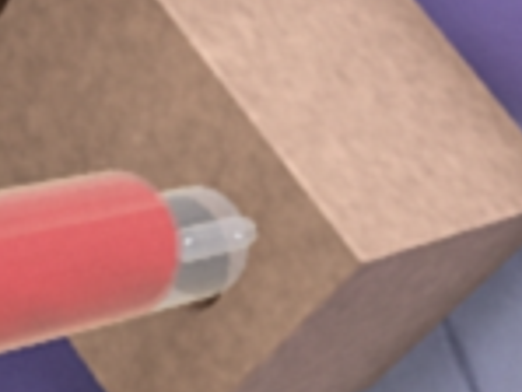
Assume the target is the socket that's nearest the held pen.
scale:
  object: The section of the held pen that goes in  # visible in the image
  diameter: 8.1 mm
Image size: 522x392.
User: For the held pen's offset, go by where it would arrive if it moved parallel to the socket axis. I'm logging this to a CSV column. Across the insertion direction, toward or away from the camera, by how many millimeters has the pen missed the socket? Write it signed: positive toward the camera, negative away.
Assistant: 9
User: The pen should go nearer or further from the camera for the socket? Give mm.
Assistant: Further, 9 mm.
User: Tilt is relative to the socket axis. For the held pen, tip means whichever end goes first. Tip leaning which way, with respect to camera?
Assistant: Away from the camera.
